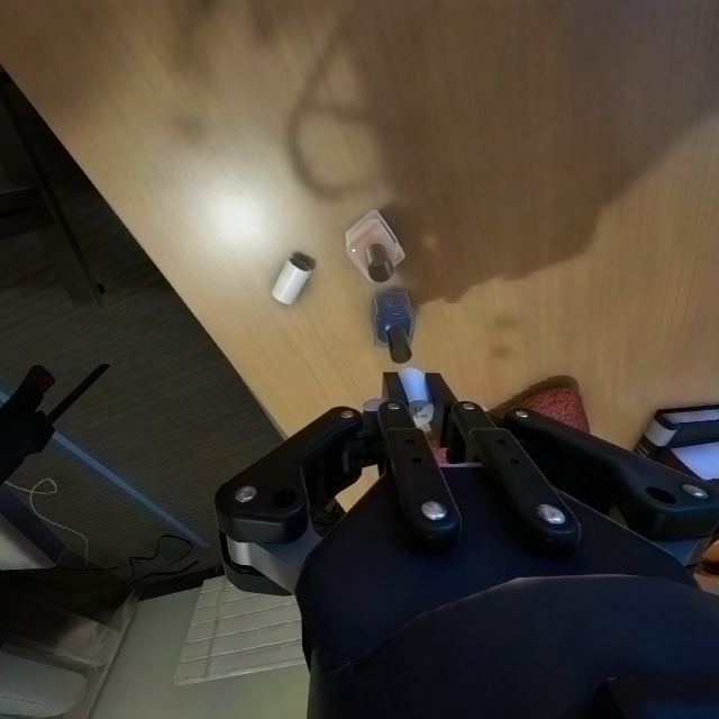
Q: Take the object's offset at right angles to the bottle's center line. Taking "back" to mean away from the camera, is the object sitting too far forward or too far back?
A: too far back
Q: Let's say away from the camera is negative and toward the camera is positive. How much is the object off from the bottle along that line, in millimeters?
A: -1.7 mm
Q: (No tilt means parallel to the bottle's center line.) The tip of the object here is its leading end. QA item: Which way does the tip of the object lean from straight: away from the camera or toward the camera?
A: The tip leans 5° away from the camera.
